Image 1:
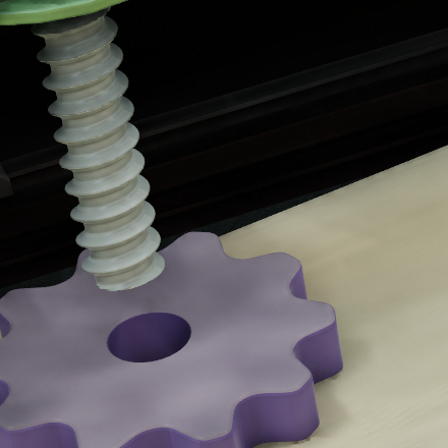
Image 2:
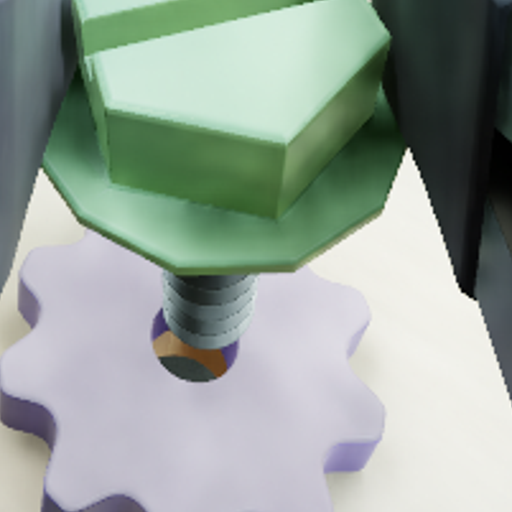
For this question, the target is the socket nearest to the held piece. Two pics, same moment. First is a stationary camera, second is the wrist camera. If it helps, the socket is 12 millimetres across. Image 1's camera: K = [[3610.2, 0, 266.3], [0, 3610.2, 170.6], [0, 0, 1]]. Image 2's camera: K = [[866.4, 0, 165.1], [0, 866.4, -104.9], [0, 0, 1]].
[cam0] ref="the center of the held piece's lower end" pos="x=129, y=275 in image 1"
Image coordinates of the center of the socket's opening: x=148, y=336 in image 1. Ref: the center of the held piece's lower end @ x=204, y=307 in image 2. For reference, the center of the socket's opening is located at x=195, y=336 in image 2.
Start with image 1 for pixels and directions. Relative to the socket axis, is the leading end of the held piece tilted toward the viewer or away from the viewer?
toward
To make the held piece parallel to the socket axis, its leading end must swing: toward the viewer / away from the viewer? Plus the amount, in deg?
10° away
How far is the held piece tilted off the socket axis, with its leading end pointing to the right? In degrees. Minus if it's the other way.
0
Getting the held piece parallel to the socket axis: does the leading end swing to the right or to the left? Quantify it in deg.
0°
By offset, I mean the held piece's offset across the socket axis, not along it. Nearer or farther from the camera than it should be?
farther
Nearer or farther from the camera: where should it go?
nearer
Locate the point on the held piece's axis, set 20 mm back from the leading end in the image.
x=102, y=146
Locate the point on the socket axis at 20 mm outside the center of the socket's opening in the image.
x=126, y=220
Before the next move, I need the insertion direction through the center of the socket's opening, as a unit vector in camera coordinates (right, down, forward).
[0.14, 0.83, 0.54]
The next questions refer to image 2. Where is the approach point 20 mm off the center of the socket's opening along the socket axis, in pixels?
x=218, y=251
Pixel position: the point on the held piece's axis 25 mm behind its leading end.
x=208, y=207
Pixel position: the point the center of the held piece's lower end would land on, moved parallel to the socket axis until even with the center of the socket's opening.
x=192, y=348
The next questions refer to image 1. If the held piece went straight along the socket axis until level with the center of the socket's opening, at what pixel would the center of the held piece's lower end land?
x=140, y=332
